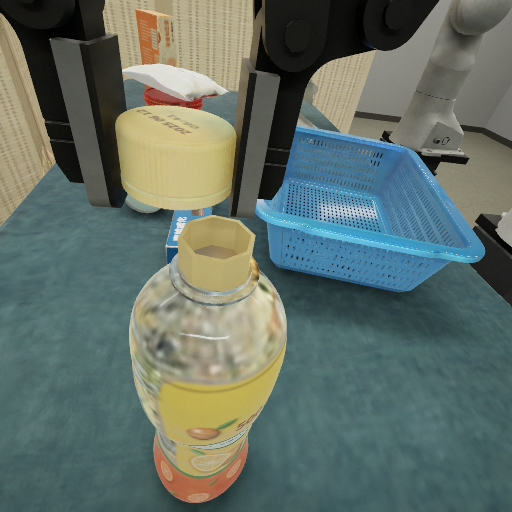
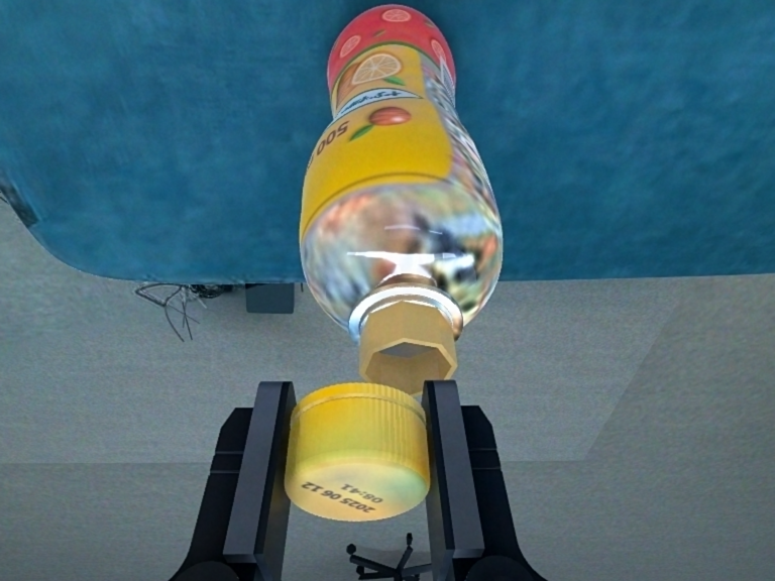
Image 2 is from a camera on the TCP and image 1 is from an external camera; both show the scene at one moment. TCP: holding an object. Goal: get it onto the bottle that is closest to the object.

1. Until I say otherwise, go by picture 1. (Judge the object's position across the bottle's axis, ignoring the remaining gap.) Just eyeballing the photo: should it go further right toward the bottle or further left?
It should go further right.
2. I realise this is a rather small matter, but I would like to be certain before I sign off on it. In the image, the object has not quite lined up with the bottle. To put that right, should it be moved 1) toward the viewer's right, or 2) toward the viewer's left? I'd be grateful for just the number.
1
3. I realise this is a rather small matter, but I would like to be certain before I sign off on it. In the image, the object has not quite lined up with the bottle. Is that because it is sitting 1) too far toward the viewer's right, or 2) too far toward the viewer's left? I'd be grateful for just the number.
2
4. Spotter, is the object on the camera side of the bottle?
No
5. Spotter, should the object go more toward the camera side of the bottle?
Yes
